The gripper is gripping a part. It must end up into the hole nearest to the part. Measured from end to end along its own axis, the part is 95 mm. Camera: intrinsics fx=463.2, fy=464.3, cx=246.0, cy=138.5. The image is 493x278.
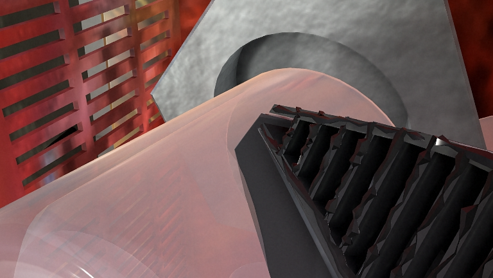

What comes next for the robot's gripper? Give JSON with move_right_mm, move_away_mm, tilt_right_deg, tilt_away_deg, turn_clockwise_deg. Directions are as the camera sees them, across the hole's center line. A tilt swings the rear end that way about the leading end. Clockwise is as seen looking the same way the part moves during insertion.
{"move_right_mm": -5.2, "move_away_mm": -4.7, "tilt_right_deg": 15, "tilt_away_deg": 6, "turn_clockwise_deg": 0}
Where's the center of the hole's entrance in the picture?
(308, 127)
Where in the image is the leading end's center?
(313, 170)
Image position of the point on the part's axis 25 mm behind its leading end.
(278, 203)
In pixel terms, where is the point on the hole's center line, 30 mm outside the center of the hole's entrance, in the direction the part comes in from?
(292, 175)
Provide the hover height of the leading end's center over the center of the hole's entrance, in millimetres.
17
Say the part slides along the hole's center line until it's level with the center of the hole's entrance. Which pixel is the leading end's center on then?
(320, 144)
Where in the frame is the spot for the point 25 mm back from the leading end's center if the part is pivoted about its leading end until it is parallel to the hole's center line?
(299, 220)
